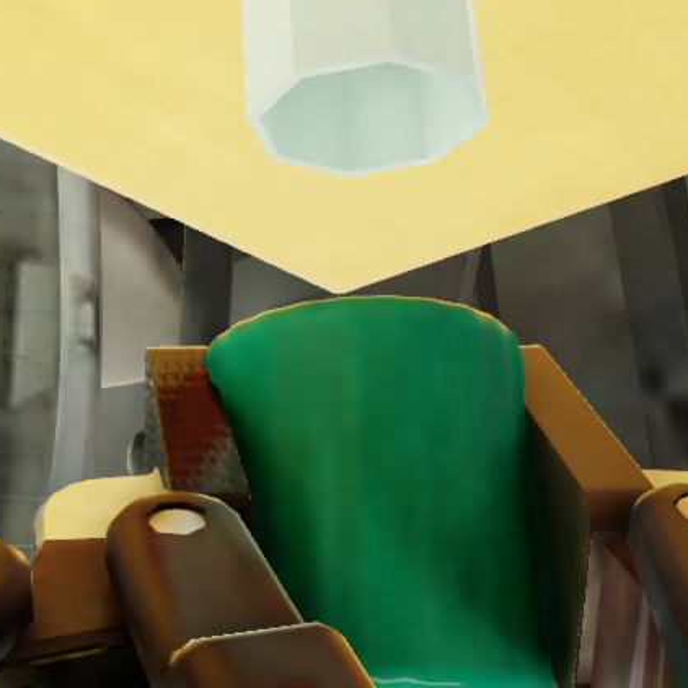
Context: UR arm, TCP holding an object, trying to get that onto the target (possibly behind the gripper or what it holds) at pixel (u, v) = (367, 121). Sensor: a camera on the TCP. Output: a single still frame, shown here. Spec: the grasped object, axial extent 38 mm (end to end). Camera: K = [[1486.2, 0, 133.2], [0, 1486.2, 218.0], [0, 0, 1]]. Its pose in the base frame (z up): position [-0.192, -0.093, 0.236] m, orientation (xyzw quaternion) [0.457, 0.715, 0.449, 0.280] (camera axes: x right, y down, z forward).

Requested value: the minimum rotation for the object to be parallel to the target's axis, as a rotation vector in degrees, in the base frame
[0, -1, 0]

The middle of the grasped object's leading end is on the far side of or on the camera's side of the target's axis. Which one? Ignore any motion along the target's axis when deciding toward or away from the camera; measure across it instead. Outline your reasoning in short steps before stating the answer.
Leading end at (357, 349), target at (367, 121)
Gap along the axis ≈ 29.9 mm
Pushed straight on, it lands at (338, 114)
Its miss has a component of 9.9 px towards the camera
Scale that way ≈ 4.15 px/mm
Offset = 9.9 / 4.15 = 2.4 mm
Answer: camera's side

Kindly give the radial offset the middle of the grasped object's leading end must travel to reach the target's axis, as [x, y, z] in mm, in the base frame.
[0.0, 4.1, 0.0]

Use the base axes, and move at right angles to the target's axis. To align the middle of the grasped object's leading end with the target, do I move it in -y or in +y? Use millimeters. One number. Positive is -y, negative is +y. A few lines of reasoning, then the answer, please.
Move right ≈ 3.3 mm, along [-0.58, 0.82, 0.00]
Move away from the camera ≈ 2.4 mm, along [0.82, 0.58, 0.00]
y: 3.3 × 0.82 + 2.4 × 0.58 = 4.1 mm
Answer: -4.1
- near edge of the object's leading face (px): (351, 290)
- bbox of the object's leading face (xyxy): [201, 289, 519, 399]
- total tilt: 1 degree
